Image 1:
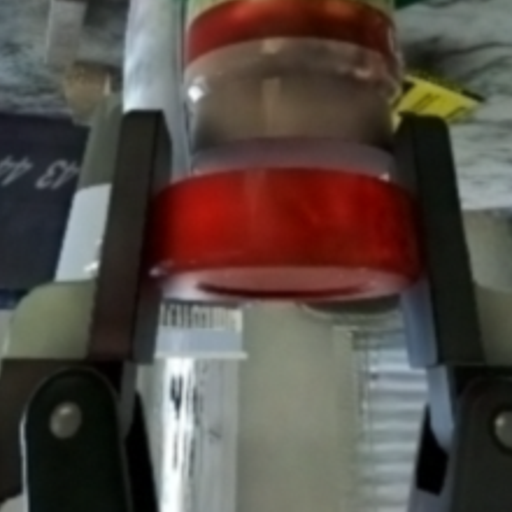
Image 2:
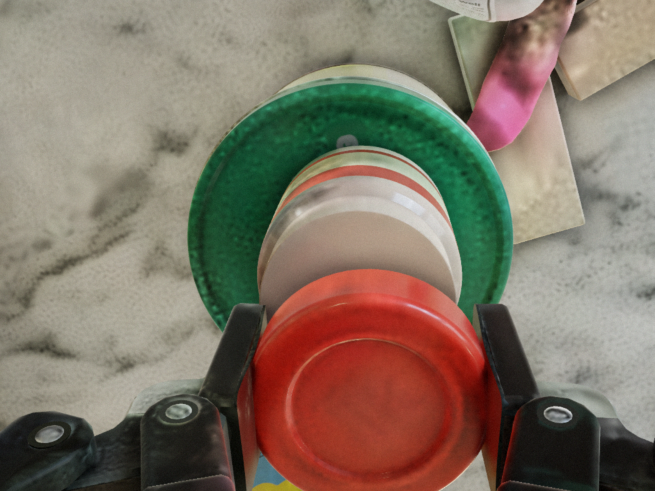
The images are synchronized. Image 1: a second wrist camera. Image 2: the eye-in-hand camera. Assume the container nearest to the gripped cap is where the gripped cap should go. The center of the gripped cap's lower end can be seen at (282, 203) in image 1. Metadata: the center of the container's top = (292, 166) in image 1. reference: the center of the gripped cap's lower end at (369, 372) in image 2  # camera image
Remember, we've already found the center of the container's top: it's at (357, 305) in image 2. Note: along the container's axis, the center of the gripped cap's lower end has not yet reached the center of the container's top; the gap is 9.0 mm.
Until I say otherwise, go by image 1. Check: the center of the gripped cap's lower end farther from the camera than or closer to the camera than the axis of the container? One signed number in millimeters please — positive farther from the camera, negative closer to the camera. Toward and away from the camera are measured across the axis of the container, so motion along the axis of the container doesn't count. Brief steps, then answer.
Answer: Image 1: leading end at (282, 203), container at (292, 166)
Image 2: leading end at (369, 372), container at (357, 305)
Let g be the gap along the axis, d the offset away from image 1's camera, and s the offset to the right in image 1
s ≈ -1.9 mm
In image 1 it looks 6.2 mm out along the axis: 0.97 g + 0.25 d = 6.2
In image 2 it looks 12.8 mm out along the axis: 0.38 g - 0.92 d + 0.1 s = 12.8
Solving: g = 9.1 mm, d = -10.4 mm
=> -10.4
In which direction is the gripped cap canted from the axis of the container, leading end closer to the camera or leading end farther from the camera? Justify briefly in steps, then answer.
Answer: If it were straight, the gripped cap would be seen about 79° from end-on
It's seen about 76° from end-on
Its tail end leans 79 - 76 = 3° closer to the camera, so its leading end points farther from the camera
=> Farther
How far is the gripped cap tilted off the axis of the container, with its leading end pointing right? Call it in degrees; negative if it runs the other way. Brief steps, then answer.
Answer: Leading end at (282, 203)
10 mm back along its center line: (283, 265)
If it were straight, that would be at (282, 265)
The difference has a component of 0.8 px right
At about 6.06 px/mm, that's 0.8 / 6.06 = 0.1 mm
Its tail end leans asin(0.1 / 10) = 1° that way, so its leading end points left
=> -1
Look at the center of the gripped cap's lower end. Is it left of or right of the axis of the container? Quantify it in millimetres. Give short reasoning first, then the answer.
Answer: Leading end at (282, 203), container at (292, 166)
Gap along the axis ≈ 9.0 mm
Pushed straight on, it lands at (282, 151)
Its miss has a component of 10.4 px left
Scale that way ≈ 5.35 px/mm
Offset = 10.4 / 5.35 = 1.9 mm
=> 1.9 mm left
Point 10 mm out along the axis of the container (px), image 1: (293, 220)
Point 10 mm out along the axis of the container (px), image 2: (356, 326)
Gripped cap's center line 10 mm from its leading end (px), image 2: (368, 400)
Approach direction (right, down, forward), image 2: [0.06, -0.31, 0.95]
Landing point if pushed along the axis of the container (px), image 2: (369, 352)
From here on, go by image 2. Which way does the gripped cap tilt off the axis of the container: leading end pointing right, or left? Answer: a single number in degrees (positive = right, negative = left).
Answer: 1
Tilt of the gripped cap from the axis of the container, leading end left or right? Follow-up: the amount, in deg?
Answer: 1° right
